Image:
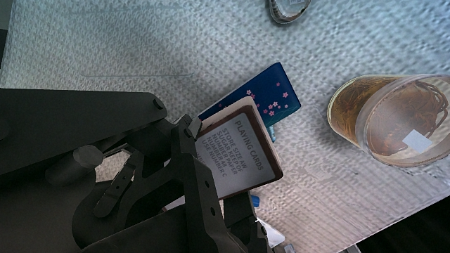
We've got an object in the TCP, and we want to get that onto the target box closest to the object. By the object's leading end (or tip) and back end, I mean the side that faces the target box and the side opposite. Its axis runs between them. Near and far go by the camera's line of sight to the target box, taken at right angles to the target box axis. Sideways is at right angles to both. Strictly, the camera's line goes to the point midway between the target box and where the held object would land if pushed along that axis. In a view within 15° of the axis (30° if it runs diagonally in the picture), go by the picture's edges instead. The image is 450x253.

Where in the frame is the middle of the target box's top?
(220,130)
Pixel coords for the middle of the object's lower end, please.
(207,156)
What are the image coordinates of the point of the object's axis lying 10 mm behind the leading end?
(204,163)
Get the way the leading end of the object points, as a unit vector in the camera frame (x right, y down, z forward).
[0.16, -0.41, 0.90]
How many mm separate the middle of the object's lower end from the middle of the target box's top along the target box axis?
Hard to tell from this far: about 23 to 41 mm. A closer look would help.
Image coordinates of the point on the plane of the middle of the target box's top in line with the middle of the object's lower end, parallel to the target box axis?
(214,139)
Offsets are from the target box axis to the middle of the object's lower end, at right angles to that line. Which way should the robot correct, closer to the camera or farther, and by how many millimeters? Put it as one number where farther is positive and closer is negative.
-13.5 mm
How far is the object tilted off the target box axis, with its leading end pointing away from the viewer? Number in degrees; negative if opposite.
-6
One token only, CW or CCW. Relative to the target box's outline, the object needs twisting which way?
CCW
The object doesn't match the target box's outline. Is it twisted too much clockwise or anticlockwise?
clockwise
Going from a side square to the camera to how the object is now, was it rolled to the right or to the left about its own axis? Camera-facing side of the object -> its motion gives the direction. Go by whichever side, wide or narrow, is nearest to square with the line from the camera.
right
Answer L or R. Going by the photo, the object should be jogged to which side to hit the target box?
R
